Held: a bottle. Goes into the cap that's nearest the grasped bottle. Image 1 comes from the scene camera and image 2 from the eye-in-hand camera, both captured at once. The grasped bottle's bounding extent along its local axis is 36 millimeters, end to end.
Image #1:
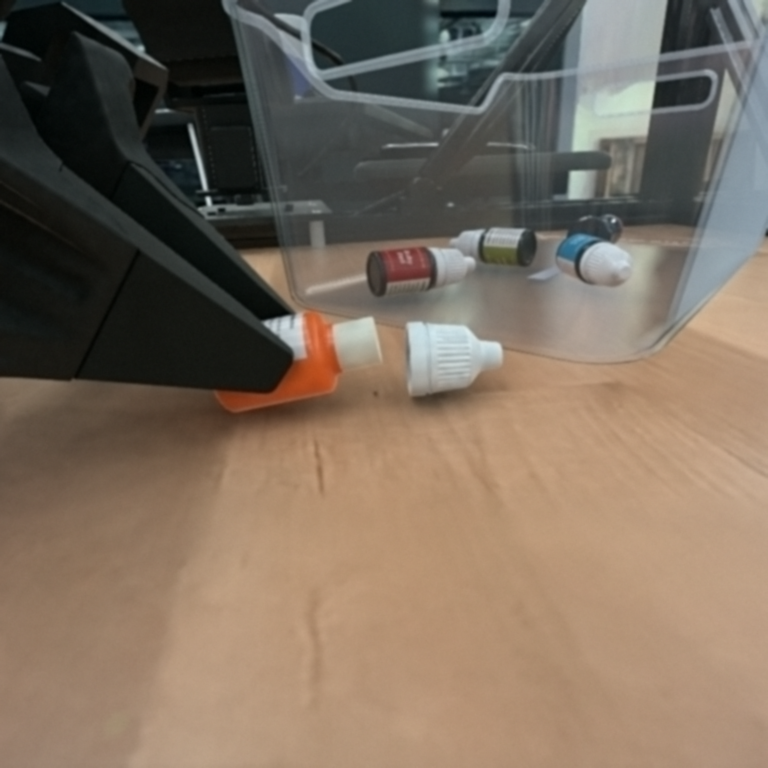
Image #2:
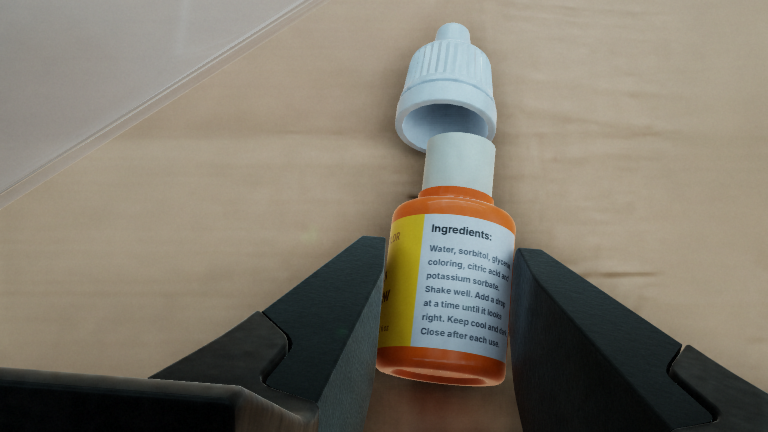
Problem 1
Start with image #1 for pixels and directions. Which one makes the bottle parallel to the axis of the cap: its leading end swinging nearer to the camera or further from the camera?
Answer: Further

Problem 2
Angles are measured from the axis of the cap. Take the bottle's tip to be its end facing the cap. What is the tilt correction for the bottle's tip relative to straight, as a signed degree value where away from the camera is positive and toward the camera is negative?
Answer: +3.9°

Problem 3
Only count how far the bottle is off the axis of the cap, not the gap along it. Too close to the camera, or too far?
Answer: Too close.

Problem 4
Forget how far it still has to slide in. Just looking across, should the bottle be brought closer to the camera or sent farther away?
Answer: farther away

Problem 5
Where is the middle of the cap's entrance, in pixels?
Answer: [408, 359]

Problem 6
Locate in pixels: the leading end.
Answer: [377, 340]

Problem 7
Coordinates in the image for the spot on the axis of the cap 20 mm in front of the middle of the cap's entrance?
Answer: [322, 363]

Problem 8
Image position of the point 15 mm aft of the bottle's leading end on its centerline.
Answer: [312, 353]

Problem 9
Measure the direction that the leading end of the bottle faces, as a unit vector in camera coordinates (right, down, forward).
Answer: [0.98, -0.20, -0.06]

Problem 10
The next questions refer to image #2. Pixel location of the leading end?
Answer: [461, 146]

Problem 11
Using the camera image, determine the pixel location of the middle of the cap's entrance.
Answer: [444, 129]

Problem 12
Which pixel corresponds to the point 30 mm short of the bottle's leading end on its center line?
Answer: [442, 335]

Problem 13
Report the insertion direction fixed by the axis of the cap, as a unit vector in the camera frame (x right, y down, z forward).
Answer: [0.11, -0.88, 0.47]

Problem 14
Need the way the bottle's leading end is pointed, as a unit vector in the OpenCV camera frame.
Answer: [0.12, -0.94, 0.31]

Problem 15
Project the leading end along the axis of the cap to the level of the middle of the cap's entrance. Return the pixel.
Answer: [463, 110]

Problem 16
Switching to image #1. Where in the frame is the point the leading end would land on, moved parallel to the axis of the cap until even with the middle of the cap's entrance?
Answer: [408, 338]

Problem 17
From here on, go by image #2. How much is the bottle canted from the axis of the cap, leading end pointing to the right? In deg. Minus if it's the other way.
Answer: 1.2
